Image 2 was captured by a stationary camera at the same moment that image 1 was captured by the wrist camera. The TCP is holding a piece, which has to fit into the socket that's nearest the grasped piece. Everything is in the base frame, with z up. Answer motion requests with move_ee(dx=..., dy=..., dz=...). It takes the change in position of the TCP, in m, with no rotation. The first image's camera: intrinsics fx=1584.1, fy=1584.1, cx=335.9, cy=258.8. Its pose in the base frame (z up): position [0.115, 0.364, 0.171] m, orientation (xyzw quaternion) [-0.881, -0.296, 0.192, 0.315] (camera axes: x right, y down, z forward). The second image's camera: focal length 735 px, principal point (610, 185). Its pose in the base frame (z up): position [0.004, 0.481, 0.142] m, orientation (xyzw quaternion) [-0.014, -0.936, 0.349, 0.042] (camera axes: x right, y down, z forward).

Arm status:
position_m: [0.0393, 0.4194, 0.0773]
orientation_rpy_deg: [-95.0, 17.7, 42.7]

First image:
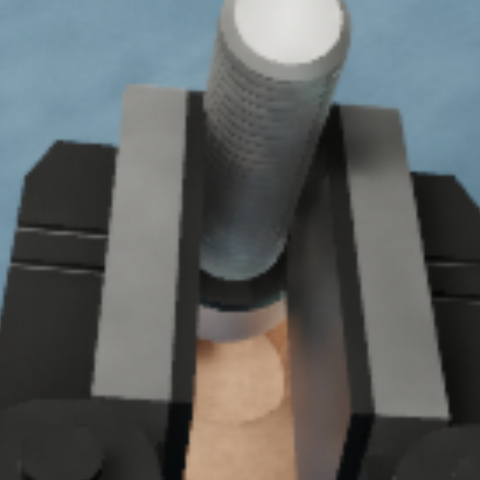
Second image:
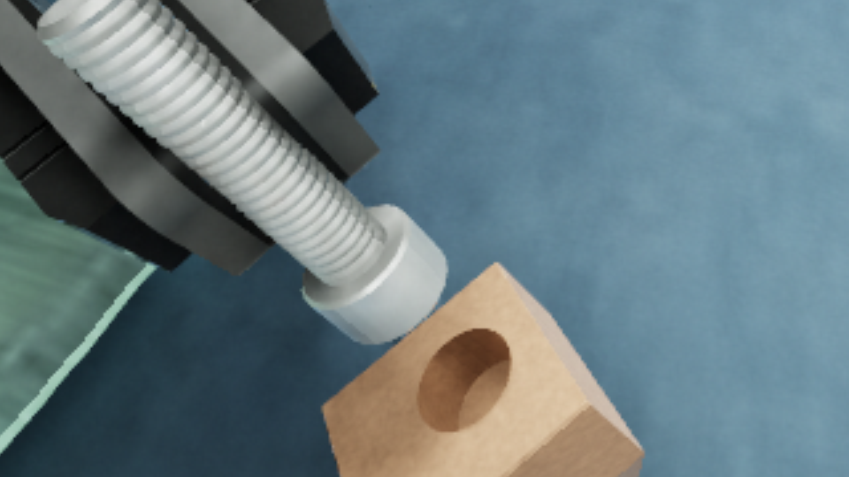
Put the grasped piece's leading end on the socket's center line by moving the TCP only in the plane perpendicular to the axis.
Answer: move_ee(dx=0.0031, dy=0.0016, dz=-0.0017)
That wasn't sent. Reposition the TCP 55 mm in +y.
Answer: move_ee(dx=0.0000, dy=0.0550, dz=0.0000)
